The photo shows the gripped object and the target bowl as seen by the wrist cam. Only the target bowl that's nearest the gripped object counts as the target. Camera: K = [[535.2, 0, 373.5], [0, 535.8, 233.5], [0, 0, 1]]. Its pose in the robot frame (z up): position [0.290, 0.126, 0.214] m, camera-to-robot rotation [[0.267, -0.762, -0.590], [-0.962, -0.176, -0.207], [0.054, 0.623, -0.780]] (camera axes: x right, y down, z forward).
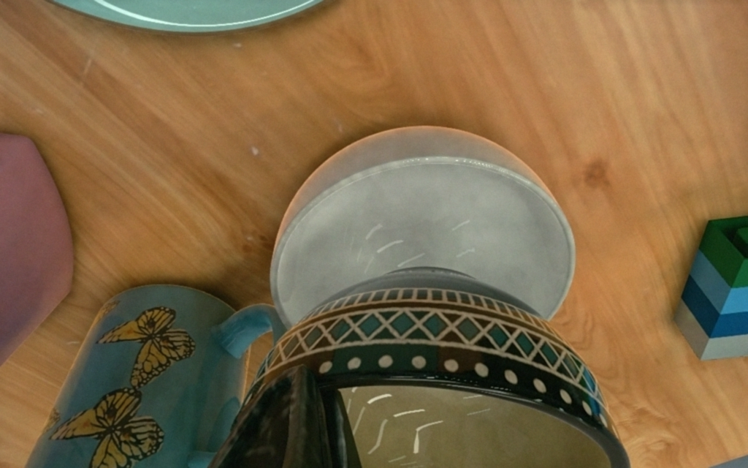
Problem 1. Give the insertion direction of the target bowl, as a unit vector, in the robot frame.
[0.00, 0.00, -1.00]
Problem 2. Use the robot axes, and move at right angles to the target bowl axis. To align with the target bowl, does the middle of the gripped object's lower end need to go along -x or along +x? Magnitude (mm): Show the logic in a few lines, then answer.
Move right ≈ -0.1 mm, along [0.44, -0.90, 0.00]
Move farther from the camera ≈ 0.4 mm, along [-0.90, -0.44, 0.00]
x: -0.1 × 0.44 + 0.4 × -0.9 = -0.4 mm
Final answer: -x, 0.4 mm
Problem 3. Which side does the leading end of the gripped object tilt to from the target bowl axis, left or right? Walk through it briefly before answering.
Leading end at [428, 313]
50 mm back along its center line: [422, 446]
If it were straight, that would be at [450, 438]
The difference has a component of 29.4 px left
At about 3.33 px/mm, that's 29.4 / 3.33 = 8.8 mm
Its tail end leans asin(8.8 / 50) = 10° that way, so its leading end points right
Final answer: Right
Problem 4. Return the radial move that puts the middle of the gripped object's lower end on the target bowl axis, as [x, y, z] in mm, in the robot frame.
[-0.4, -0.1, 0.0]
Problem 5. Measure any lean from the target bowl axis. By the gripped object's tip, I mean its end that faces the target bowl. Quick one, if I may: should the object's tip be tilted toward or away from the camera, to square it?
Away
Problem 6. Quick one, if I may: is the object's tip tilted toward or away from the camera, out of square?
Toward
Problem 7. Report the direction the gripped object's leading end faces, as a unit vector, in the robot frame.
[0.15, -0.12, -0.98]
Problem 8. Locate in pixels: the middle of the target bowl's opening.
[423, 288]
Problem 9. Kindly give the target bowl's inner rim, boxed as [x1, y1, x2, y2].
[277, 165, 568, 376]
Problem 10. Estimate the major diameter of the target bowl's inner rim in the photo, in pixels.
295 px
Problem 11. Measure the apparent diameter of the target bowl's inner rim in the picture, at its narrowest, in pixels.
210 px
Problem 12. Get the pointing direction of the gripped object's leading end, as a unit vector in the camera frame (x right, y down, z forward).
[0.11, -0.70, 0.70]
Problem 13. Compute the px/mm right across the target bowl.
2.6
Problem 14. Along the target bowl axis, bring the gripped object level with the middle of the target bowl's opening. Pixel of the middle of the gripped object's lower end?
[423, 287]
